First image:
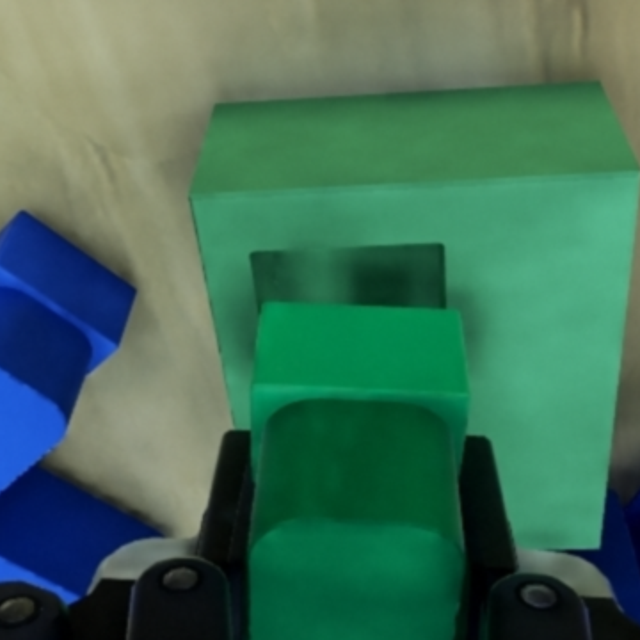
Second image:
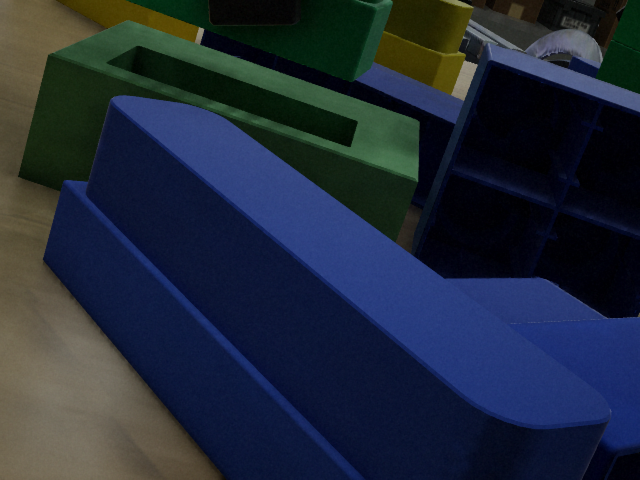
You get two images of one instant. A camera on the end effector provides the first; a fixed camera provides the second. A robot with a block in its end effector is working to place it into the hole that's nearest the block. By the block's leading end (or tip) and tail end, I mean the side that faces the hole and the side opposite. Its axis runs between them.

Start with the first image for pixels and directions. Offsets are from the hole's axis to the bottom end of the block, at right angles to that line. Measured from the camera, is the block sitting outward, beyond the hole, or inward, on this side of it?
Inward
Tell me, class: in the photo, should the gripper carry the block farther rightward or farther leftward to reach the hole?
It should carry it farther rightward.
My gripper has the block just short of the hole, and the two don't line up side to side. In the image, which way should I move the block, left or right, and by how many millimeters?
Right, 1.0 mm
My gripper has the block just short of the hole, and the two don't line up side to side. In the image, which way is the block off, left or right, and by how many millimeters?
Left, 1.0 mm
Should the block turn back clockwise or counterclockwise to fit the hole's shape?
counterclockwise
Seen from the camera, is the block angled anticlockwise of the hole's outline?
No
